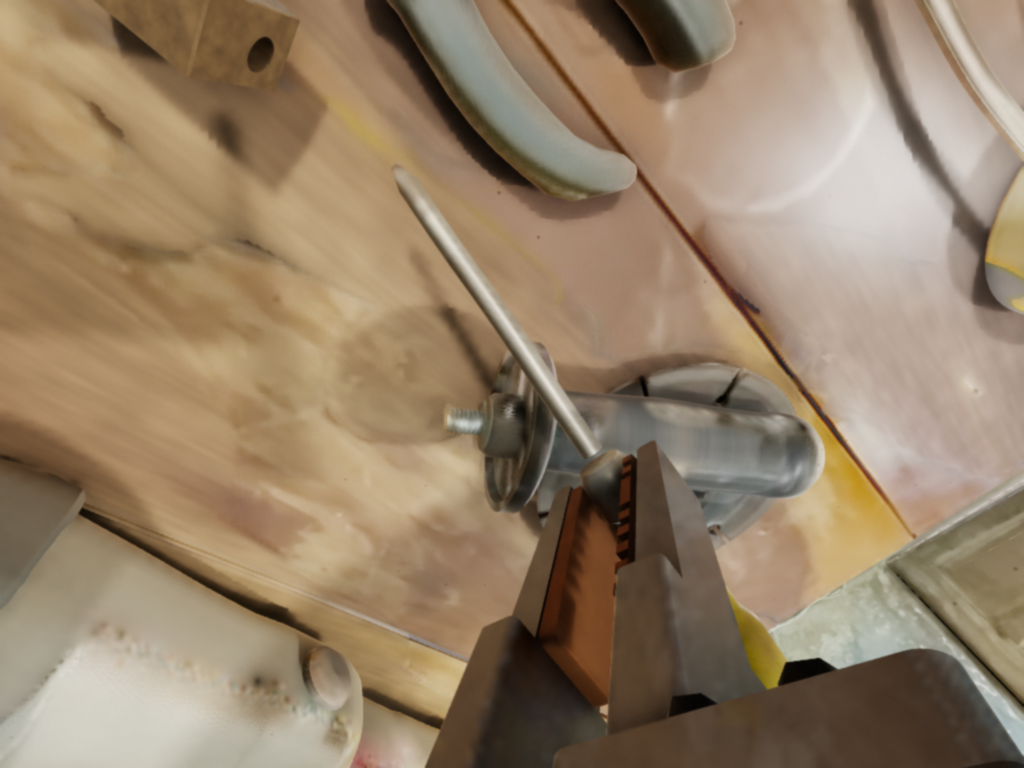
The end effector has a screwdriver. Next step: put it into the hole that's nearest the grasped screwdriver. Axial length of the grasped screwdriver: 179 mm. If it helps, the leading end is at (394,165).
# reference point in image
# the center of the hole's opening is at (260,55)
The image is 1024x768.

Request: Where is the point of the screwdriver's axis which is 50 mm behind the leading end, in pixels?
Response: (533,370)
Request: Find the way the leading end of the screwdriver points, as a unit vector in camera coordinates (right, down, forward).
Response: [-0.56, -0.83, 0.00]
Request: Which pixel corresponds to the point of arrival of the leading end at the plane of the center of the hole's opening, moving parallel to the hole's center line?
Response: (266,60)
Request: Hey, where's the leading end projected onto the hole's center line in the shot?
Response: (391,162)
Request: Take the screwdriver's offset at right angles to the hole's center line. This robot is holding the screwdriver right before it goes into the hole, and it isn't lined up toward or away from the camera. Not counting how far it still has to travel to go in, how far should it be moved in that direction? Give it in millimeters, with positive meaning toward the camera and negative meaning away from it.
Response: +2 mm
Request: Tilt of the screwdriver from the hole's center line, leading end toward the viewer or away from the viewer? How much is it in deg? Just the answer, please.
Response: away, 4 degrees
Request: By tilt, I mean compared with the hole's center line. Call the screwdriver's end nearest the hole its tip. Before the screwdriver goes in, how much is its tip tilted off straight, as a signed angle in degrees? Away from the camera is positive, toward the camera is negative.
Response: +4°
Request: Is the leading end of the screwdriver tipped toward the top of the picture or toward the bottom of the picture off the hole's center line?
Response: up
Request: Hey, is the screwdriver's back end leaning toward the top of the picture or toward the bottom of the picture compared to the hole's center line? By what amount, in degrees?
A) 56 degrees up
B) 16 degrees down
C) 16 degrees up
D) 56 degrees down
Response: B
